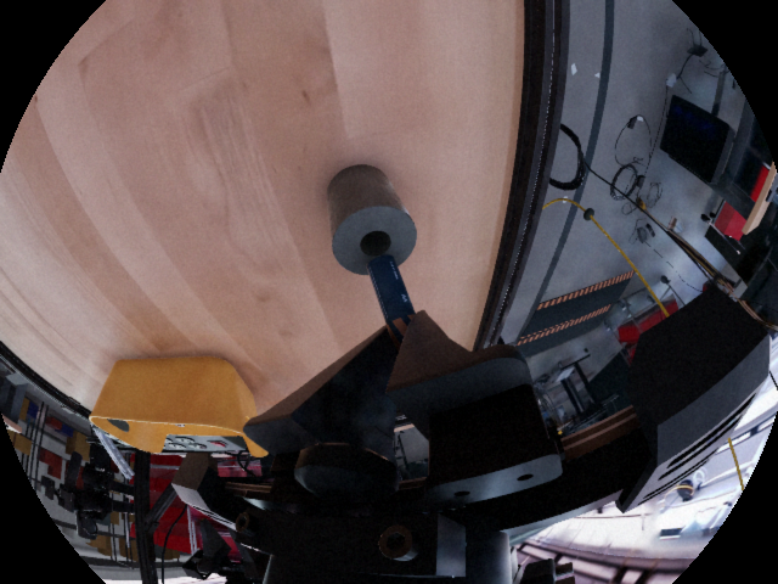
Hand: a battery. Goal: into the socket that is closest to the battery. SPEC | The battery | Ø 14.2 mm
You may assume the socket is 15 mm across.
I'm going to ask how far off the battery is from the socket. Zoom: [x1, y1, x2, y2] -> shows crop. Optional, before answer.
[300, 220, 470, 390]
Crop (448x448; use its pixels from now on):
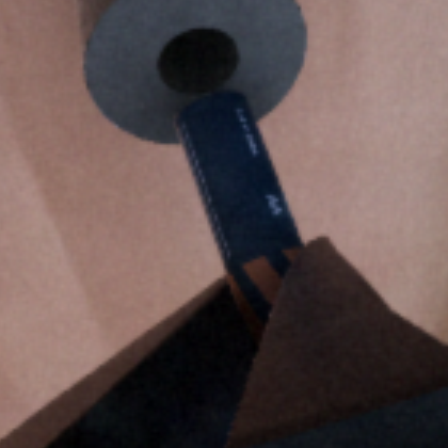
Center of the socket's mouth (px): (198, 62)
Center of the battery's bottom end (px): (210, 109)
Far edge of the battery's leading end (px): (214, 122)
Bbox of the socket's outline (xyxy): [157, 27, 239, 94]
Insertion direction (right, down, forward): [-0.23, -0.71, 0.66]
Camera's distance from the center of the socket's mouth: 13.3 cm
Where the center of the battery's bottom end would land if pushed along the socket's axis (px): (205, 94)
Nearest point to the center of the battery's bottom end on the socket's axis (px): (203, 76)
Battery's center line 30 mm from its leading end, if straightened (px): (250, 232)

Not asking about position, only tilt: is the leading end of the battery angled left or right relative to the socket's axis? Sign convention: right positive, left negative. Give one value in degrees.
-1.7

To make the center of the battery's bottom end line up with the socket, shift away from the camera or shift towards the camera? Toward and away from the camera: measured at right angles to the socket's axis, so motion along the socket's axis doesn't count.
Towards

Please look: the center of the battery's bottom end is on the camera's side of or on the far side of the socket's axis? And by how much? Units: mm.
Far side, 8.0 mm

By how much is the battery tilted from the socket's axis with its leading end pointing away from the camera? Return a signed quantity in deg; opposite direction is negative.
-25.0

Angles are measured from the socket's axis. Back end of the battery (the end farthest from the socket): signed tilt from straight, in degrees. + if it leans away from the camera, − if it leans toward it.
25.0°
